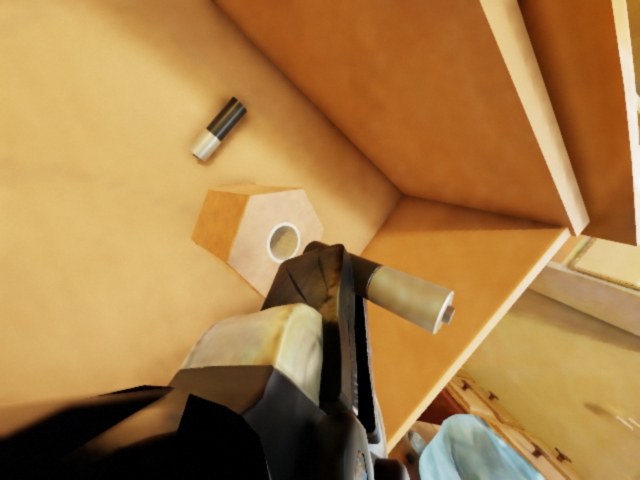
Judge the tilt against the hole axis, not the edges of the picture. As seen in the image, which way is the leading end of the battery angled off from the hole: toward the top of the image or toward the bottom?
top
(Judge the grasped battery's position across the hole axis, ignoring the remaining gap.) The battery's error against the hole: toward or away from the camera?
Toward
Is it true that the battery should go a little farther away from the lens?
Yes
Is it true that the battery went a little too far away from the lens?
No
